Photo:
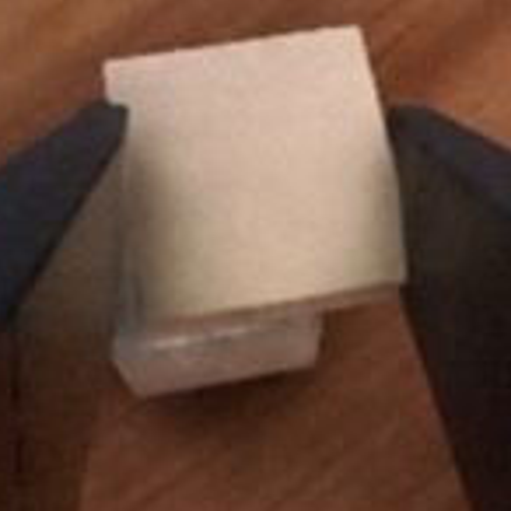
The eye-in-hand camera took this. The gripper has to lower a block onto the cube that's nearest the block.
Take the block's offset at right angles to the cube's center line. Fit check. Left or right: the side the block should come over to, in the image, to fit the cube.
Left

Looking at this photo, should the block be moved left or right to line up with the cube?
It should be moved left.

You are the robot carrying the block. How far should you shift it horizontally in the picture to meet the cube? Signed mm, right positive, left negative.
-6 mm

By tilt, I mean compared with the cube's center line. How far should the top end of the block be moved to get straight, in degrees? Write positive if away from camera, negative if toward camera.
+7°

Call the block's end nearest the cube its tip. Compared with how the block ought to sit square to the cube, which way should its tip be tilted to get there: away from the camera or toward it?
Toward it

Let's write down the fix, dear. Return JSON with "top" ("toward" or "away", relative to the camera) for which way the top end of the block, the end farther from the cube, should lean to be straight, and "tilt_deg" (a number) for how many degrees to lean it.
{"top": "away", "tilt_deg": 7}

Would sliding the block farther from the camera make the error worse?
No

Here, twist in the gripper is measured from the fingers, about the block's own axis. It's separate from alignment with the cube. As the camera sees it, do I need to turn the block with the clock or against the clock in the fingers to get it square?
with

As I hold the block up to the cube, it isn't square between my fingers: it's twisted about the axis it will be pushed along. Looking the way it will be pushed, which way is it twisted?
Counterclockwise

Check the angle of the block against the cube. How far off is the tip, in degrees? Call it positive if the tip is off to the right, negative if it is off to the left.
-4°

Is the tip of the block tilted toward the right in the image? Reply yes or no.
no

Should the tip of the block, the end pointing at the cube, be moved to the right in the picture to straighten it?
Yes
